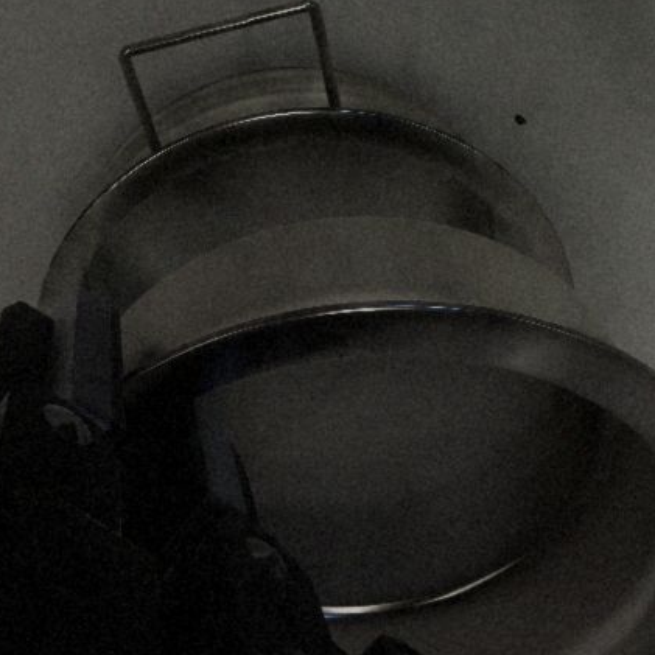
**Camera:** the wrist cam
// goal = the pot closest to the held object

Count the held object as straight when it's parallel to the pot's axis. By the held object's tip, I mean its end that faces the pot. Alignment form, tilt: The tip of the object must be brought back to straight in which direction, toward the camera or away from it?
The tip must be brought back 2° away from the camera.

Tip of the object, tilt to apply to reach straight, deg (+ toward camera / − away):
-2°

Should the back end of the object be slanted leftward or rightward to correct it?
It should be slanted rightward.

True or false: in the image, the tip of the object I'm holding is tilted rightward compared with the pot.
True

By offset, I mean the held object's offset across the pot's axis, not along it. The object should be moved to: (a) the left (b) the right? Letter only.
a

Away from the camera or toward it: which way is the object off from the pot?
toward
